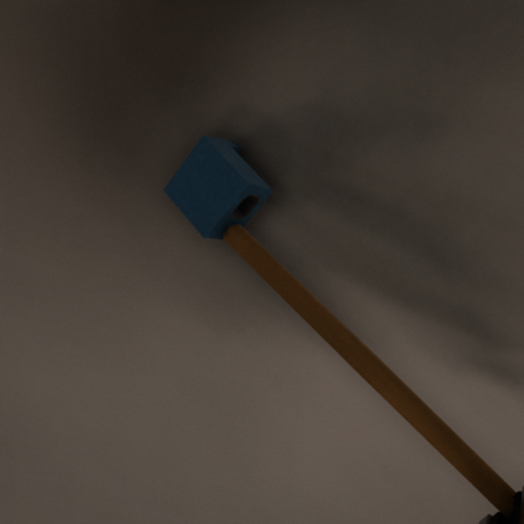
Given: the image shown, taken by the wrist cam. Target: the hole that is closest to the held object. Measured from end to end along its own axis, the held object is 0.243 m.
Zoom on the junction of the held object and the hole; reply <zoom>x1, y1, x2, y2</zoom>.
<zoom>170, 160, 320, 310</zoom>
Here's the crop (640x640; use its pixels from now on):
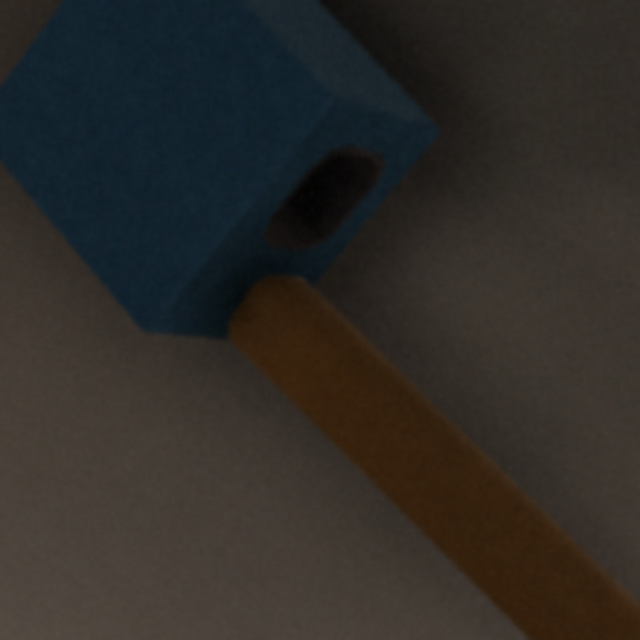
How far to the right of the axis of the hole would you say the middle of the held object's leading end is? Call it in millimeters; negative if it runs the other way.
-9.2
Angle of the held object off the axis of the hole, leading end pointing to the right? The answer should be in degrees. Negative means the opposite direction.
-4
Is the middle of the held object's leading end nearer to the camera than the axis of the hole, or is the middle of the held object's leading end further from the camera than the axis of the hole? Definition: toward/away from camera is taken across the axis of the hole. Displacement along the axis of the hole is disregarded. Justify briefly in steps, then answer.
Leading end at (260, 302), hole at (325, 199)
Gap along the axis ≈ 1.3 mm
Pushed straight in, it lands at (250, 291)
Its miss has a component of 17.6 px further from the camera
Scale that way ≈ 5.58 px/mm
Offset = 17.6 / 5.58 = 3.2 mm
Final answer: Further
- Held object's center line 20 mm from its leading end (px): (432, 471)
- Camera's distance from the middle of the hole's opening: 16.5 cm
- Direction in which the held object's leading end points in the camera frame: [-0.67, -0.66, 0.33]
